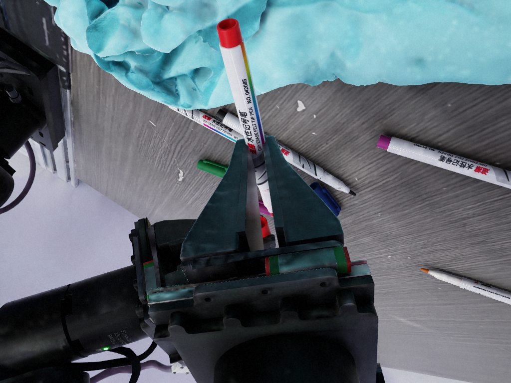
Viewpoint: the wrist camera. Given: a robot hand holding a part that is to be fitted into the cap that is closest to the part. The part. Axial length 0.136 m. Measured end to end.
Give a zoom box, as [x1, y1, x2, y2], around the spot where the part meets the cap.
[230, 160, 330, 260]
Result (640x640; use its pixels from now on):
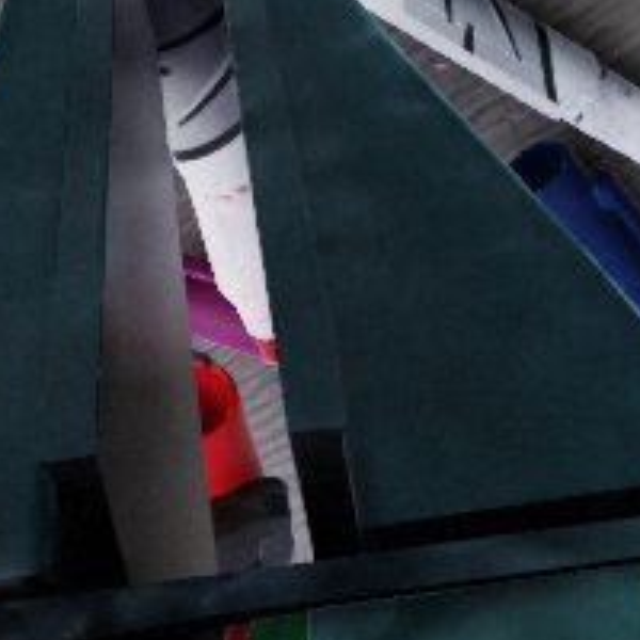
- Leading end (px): x=276, y=359
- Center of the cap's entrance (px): x=188, y=400
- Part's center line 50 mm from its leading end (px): x=203, y=51
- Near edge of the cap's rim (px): x=197, y=436
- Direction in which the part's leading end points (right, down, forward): [0.16, 0.59, 0.79]
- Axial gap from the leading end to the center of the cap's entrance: 6.1 mm
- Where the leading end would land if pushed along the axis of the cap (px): x=284, y=391
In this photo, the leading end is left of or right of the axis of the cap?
Right
